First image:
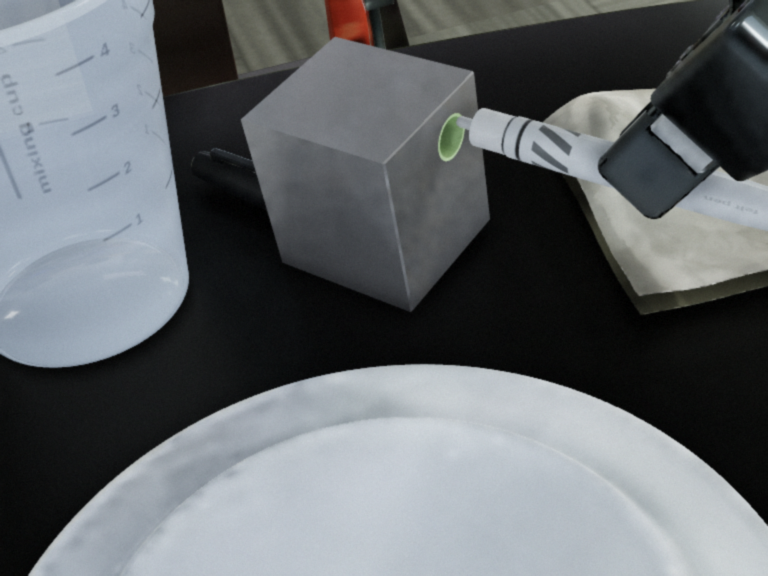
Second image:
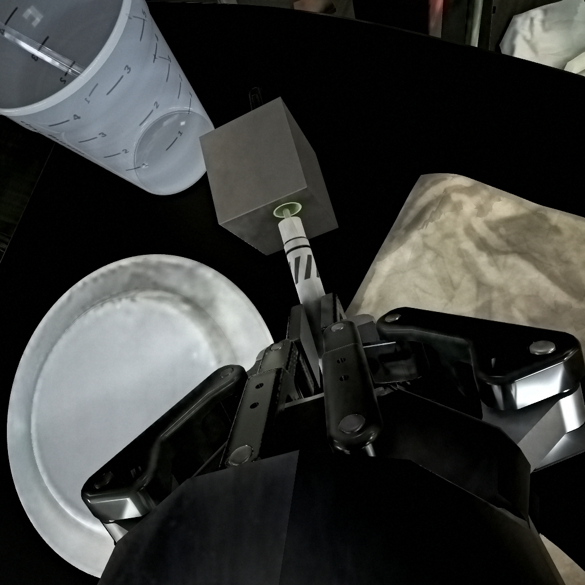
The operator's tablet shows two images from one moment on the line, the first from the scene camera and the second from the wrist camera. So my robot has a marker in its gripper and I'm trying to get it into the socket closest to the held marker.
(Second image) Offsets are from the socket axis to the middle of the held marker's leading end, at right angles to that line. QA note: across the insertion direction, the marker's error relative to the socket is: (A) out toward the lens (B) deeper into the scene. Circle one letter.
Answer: A

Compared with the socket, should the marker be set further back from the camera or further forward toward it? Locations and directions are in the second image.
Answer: Further back

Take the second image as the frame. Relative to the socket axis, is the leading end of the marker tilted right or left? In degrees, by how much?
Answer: 1° left

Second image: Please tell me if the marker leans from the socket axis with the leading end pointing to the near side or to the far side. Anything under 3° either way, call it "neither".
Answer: neither

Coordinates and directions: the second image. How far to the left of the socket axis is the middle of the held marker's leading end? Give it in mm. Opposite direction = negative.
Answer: 1
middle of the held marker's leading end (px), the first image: (456, 120)
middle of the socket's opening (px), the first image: (451, 137)
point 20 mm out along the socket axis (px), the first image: (511, 154)
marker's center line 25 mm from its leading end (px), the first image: (534, 142)
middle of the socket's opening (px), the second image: (287, 210)
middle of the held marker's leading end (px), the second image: (285, 208)
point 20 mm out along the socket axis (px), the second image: (297, 246)
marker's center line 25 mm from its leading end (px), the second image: (299, 256)
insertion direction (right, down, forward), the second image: [-0.25, -0.93, 0.28]
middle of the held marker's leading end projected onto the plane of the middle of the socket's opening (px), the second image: (284, 204)
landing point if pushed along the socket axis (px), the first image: (450, 118)

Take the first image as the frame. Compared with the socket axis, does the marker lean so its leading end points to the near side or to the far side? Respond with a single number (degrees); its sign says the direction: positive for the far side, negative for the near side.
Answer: -2

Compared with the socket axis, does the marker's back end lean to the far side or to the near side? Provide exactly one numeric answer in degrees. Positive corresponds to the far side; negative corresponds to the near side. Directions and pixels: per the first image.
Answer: 2
